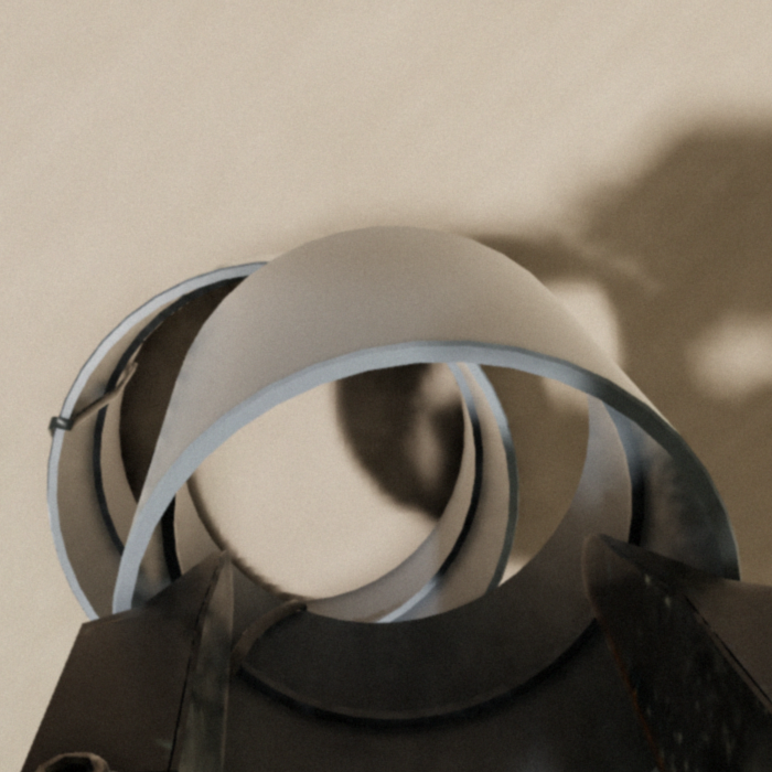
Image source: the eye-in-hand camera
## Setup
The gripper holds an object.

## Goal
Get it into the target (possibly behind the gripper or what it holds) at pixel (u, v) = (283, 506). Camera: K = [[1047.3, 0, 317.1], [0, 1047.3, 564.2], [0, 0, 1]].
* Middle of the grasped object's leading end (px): (382, 449)
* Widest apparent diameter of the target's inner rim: 452 px
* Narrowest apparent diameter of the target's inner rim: 435 px
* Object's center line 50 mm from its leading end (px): (414, 604)
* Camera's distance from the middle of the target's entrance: 19.9 cm
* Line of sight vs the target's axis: 15 degrees
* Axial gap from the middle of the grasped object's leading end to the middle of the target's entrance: 24.1 mm
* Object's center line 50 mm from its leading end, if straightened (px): (407, 537)

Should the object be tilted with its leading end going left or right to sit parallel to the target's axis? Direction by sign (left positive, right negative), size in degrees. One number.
-1

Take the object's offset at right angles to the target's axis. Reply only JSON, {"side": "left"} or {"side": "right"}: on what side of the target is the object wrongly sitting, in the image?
{"side": "right"}

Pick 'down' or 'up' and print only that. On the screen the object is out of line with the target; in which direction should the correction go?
down

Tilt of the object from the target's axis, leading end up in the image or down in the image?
Up

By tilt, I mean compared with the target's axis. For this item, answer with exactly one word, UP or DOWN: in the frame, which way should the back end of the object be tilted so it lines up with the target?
UP
